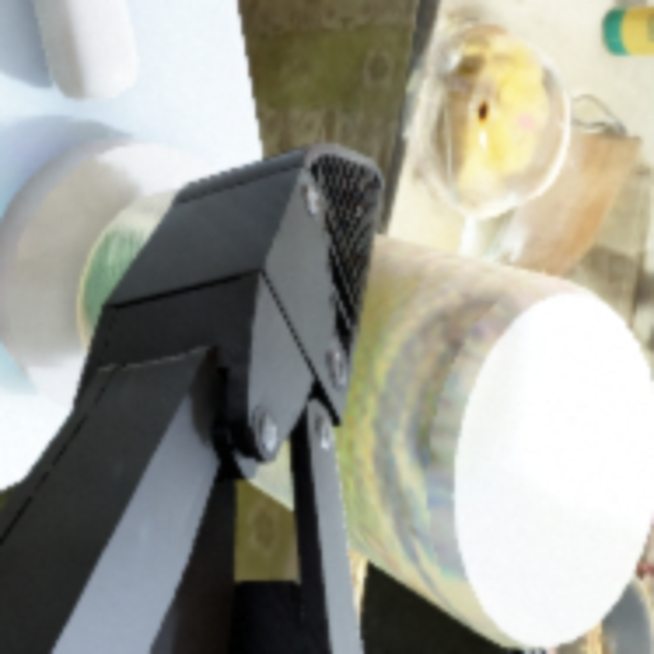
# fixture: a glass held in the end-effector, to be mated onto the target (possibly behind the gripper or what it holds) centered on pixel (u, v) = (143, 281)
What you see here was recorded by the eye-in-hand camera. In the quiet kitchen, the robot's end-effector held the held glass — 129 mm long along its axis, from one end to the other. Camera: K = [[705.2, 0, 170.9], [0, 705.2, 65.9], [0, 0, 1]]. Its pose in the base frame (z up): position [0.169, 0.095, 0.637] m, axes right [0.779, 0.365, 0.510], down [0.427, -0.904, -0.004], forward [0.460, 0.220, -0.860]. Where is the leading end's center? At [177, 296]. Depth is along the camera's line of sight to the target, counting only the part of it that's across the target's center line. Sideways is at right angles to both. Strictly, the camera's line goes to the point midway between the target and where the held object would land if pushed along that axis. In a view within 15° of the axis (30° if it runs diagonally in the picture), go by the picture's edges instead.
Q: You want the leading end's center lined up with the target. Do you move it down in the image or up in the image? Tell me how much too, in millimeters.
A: Down, 1 mm

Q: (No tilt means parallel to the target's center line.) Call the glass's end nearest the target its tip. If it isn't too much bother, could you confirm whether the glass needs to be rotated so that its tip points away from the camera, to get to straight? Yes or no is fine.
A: No

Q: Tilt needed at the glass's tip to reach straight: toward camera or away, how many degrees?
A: Toward, 4.7°

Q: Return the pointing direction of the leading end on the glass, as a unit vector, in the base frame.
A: [0.08, -0.05, -1.00]

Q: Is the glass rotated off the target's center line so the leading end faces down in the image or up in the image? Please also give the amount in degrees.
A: Down, 2.4°

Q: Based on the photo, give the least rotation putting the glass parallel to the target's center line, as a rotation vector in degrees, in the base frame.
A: [3, 4, 0]

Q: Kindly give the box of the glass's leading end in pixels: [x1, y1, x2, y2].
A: [77, 189, 264, 408]

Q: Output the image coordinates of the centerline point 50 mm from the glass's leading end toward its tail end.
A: [270, 336]

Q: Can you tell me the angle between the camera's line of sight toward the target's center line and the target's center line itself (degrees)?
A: 32.6°

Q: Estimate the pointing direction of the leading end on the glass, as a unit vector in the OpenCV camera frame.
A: [-0.47, 0.08, 0.88]

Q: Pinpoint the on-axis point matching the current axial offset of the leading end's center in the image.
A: [181, 301]

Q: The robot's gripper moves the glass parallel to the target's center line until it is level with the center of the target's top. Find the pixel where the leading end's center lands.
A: [139, 275]
